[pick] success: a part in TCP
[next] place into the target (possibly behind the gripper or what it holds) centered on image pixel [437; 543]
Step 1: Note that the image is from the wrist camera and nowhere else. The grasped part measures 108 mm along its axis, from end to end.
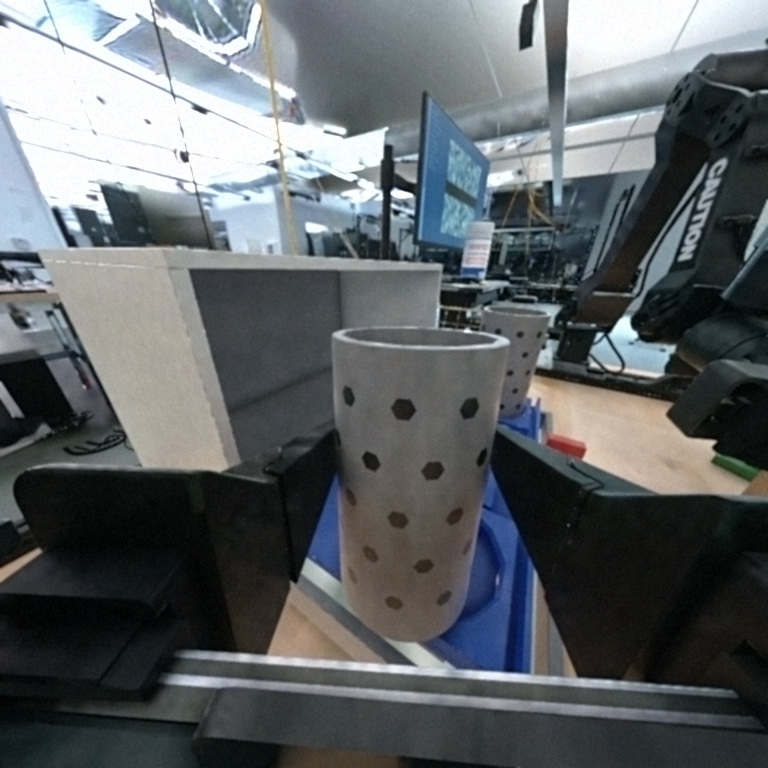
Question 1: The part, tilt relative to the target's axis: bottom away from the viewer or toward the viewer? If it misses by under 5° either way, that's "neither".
Toward
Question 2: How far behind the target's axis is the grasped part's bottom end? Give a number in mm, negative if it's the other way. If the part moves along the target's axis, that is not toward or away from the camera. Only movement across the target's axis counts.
-19
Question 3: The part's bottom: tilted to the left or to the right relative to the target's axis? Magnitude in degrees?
Right, 2°
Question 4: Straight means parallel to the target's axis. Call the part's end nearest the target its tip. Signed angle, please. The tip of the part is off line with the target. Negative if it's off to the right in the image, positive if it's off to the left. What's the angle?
-2°
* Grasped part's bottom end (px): (403, 565)
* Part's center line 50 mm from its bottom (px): (408, 476)
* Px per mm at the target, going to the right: 2.0
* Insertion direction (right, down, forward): [-0.03, 0.91, 0.42]
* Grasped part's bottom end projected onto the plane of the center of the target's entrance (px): (402, 572)
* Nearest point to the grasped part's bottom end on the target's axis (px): (438, 536)
